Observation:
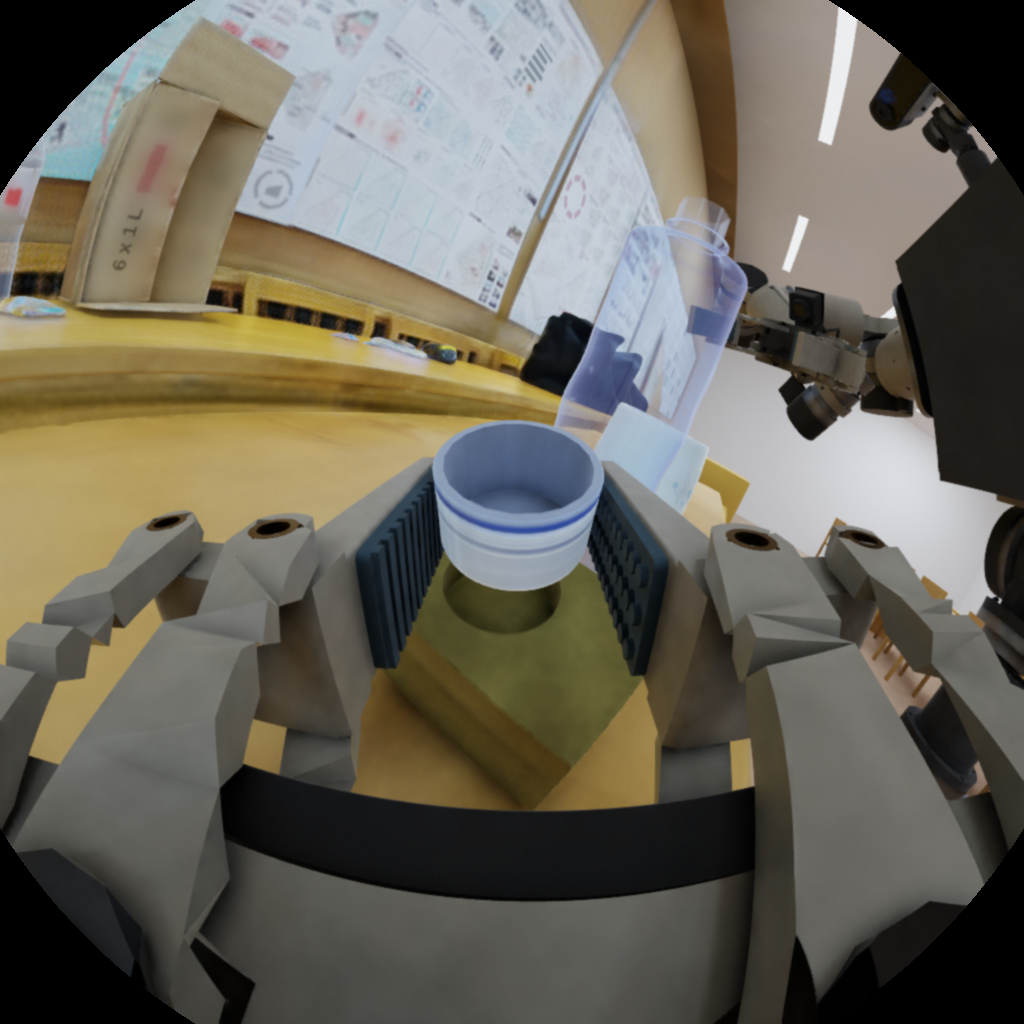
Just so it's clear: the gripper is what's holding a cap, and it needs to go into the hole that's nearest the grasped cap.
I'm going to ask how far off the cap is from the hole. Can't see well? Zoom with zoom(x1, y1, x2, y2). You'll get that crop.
zoom(310, 390, 770, 850)
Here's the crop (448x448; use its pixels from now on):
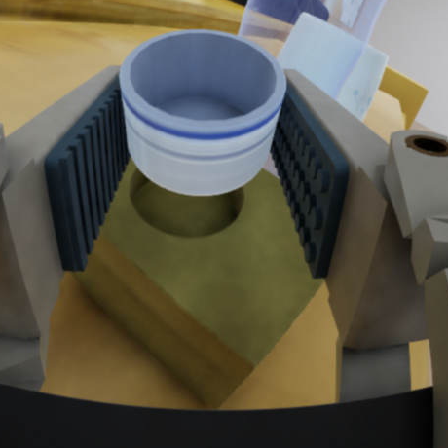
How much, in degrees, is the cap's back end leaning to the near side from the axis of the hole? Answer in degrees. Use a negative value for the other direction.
4
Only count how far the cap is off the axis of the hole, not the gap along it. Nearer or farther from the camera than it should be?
nearer
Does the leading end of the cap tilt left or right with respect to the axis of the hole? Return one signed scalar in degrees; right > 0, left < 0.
3
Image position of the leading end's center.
[198, 142]
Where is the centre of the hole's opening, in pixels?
[187, 189]
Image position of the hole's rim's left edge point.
[130, 180]
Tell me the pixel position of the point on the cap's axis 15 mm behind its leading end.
[202, 92]
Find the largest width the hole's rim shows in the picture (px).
116
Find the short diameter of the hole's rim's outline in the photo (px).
87
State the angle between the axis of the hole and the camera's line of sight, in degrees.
41
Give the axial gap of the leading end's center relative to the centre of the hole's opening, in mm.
34
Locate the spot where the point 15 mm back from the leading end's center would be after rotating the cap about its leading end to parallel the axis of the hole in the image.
[206, 90]
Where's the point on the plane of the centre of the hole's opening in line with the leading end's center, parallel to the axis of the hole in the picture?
[185, 227]
